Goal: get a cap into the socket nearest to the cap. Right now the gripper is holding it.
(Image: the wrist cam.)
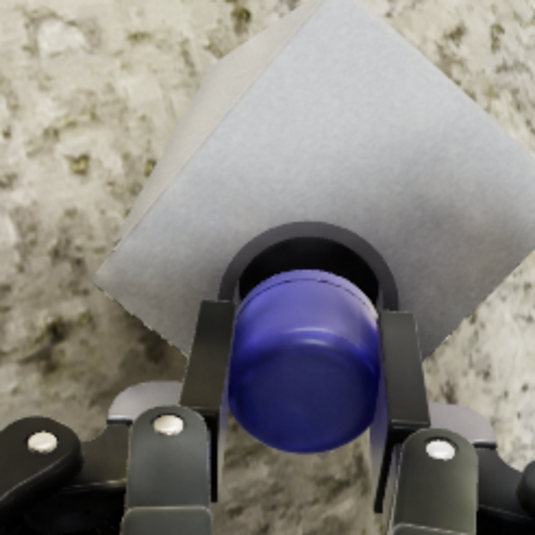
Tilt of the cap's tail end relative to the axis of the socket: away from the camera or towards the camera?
Away

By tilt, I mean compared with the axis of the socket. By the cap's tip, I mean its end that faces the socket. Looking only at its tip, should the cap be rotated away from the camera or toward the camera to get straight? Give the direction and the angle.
Away from the camera, 9.6°

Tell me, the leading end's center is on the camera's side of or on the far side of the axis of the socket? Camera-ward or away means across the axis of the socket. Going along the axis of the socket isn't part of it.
Far side

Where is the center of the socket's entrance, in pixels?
(308, 309)

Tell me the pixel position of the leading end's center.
(306, 333)

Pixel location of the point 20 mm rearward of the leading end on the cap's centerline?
(304, 390)

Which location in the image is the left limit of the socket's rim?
(233, 307)

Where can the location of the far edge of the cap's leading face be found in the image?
(305, 393)

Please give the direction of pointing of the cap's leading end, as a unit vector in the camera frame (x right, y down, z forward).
[0.08, -0.52, 0.85]

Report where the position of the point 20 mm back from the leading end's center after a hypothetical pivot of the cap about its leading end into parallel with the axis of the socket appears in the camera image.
(305, 375)

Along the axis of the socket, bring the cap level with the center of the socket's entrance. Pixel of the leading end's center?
(306, 323)

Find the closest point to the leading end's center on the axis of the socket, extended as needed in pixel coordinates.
(307, 319)
